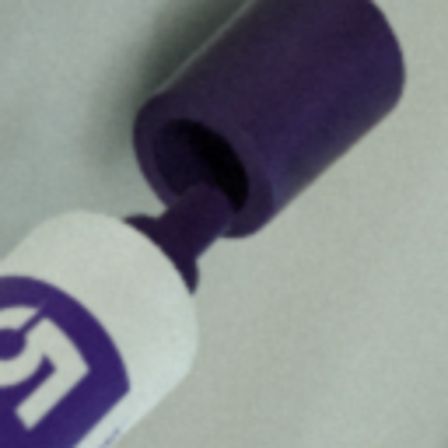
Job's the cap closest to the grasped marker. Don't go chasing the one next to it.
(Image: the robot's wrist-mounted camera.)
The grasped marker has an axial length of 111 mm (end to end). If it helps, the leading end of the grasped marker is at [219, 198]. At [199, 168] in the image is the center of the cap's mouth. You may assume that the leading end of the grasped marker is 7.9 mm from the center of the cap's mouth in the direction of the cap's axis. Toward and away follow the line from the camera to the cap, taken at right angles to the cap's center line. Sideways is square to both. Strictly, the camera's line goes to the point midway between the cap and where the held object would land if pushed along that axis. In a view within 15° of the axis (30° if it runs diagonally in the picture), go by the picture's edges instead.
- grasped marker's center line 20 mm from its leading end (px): [102, 309]
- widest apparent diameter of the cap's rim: 117 px
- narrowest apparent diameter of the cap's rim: 74 px
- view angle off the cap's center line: 51 degrees
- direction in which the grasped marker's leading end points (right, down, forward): [0.46, -0.35, 0.82]
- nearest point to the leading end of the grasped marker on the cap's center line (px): [151, 213]
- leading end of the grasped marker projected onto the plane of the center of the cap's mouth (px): [267, 151]
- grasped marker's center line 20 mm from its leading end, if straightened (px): [83, 329]
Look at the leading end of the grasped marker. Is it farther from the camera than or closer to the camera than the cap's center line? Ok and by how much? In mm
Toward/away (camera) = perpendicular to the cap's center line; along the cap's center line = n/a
9 mm closer
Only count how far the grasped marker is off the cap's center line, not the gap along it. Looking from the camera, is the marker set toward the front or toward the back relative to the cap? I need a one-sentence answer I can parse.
It is set toward the front.
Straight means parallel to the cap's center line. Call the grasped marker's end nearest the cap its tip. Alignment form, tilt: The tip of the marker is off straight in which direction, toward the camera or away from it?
The tip is off straight by 10° away from the camera.
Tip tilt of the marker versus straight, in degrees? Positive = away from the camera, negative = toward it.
+10°
